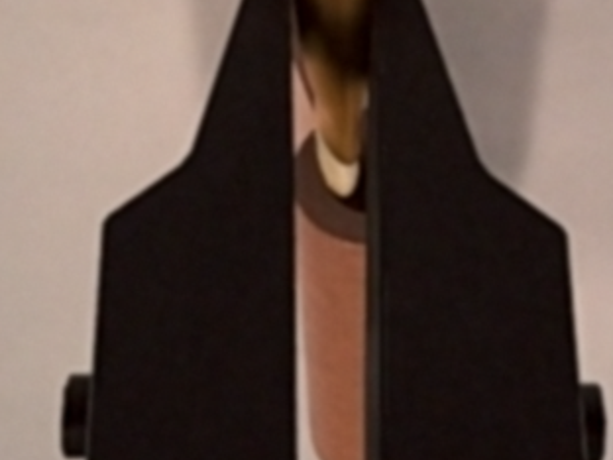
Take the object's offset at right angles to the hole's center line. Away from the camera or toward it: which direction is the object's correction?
Away from the camera.
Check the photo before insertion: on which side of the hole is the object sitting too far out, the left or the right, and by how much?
The left, 3.2 mm
